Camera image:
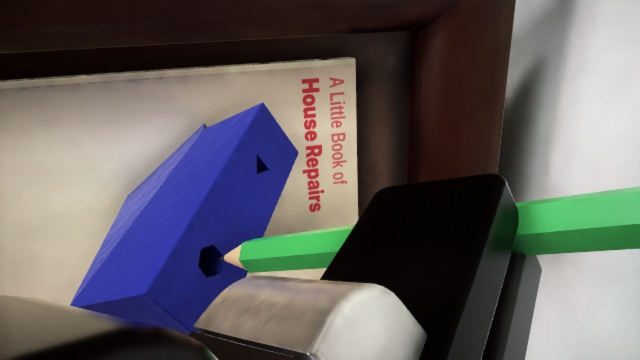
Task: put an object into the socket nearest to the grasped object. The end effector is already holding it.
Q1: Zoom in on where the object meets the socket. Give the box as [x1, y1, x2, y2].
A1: [160, 190, 310, 340]
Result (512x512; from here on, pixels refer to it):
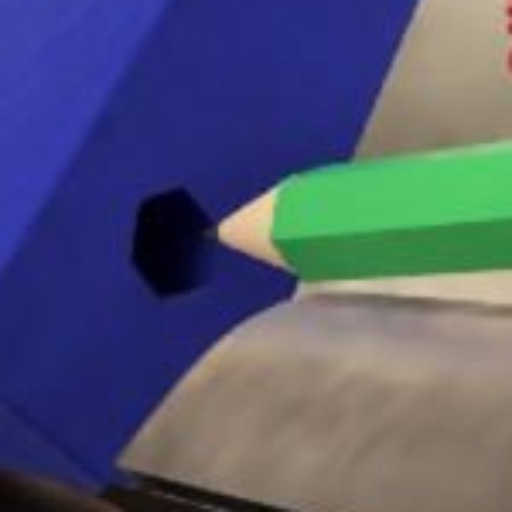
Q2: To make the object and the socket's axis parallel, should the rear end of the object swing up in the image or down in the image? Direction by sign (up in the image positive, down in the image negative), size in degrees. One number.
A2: 5
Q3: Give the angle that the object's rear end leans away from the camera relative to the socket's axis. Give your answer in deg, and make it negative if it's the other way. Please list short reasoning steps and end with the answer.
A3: Leading end at [206, 234]
20 mm back along its center line: [407, 213]
If it were straight, that would be at [431, 182]
The difference has a component of 26.4 px closer to the camera
At about 9.46 px/mm, that's 26.4 / 9.46 = 2.8 mm
Its rear end leans asin(2.8 / 20) = 8° that way, so its leading end points farther from the camera
Answer: -8
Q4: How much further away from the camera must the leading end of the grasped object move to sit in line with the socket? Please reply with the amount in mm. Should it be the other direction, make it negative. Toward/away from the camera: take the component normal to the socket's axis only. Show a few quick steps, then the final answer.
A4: Leading end at [206, 234], socket at [175, 245]
Gap along the axis ≈ 4.9 mm
Pushed straight in, it lands at [157, 245]
Its miss has a component of 18.2 px closer to the camera
Scale that way ≈ 10.35 px/mm
Offset = 18.2 / 10.35 = 1.8 mm
Answer: 1.8
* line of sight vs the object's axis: 38 degrees
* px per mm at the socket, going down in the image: 13.8
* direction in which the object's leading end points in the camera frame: [-0.77, 0.18, 0.61]
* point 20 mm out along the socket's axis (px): [388, 196]
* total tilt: 9 degrees
